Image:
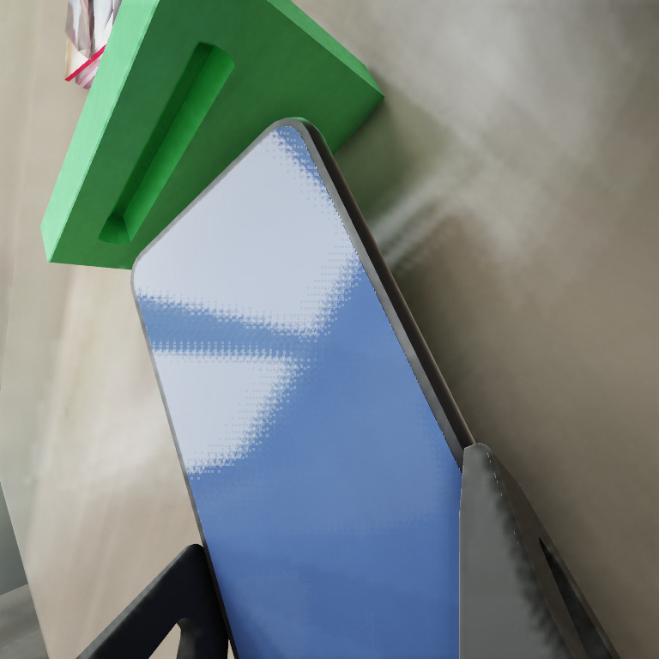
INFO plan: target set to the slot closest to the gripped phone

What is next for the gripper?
Swing the gripped phone's back end 2.4° towards the camera, pivoting on its leading end. Twist it 9.9° counterclockwise, as seen from its back end. Move the gripped phone 10 mm left and 4 mm away from the camera. Then slide it straight in.
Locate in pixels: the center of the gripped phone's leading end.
(207, 198)
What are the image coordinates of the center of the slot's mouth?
(156, 164)
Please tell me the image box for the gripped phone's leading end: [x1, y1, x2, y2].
[137, 116, 293, 260]
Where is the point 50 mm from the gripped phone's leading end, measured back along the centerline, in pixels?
(265, 357)
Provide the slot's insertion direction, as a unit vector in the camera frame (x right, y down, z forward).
[-0.39, -0.87, 0.30]
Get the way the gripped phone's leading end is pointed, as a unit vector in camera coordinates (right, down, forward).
[-0.38, -0.89, 0.27]
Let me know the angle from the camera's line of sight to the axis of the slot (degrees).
43.8°
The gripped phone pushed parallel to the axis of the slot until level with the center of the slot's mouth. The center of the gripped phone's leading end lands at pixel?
(187, 146)
